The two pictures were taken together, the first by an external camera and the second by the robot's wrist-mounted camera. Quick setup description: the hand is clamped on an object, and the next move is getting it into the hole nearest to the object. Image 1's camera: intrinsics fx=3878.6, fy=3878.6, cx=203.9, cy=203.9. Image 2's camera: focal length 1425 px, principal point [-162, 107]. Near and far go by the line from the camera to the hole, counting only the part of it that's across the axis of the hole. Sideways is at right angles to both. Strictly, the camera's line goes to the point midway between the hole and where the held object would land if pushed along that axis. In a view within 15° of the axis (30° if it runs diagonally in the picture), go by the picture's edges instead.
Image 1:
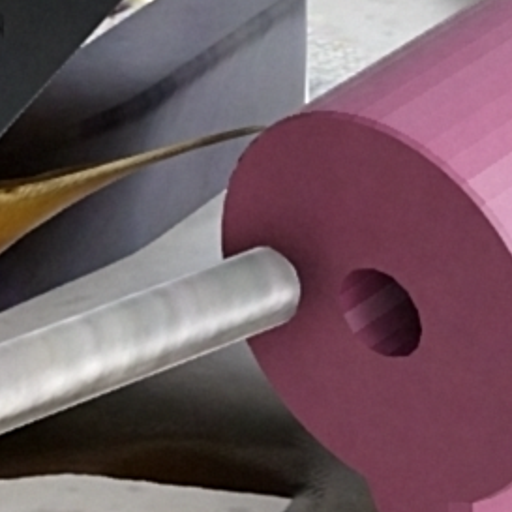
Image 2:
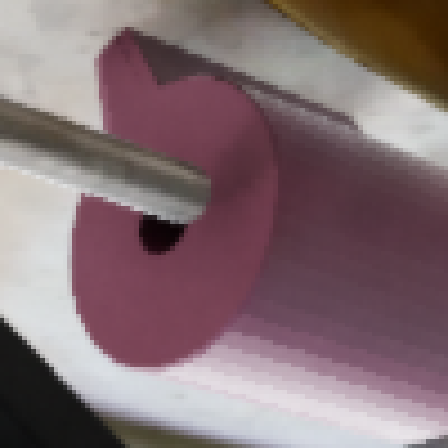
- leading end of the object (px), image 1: [282, 280]
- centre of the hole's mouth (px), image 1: [380, 313]
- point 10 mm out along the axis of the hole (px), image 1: [311, 359]
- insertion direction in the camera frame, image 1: [0.67, -0.41, 0.62]
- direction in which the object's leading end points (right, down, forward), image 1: [0.77, -0.27, 0.57]
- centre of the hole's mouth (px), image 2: [164, 219]
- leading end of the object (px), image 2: [193, 195]
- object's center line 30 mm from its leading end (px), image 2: [31, 134]
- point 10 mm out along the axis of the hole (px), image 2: [105, 200]
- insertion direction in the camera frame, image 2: [0.86, 0.29, 0.42]
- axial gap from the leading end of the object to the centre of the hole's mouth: 3 mm
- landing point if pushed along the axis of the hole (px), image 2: [213, 203]
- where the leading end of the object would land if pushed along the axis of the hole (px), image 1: [306, 265]

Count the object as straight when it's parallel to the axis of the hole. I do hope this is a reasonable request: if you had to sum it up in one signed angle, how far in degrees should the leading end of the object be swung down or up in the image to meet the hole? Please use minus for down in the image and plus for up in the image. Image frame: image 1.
+10.5°

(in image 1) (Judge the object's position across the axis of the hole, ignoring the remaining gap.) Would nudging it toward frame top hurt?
Yes

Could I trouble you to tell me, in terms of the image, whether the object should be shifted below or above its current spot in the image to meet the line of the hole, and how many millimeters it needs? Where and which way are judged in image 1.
Below, 8 mm

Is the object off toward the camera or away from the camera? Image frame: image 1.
away from the camera

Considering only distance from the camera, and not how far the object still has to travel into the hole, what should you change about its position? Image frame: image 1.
Move it closer to the camera

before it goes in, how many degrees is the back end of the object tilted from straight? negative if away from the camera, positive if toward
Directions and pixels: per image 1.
-2.4°

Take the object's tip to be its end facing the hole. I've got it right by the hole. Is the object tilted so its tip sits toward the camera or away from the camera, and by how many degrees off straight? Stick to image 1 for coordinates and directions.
Tip toward the camera, 2.4°
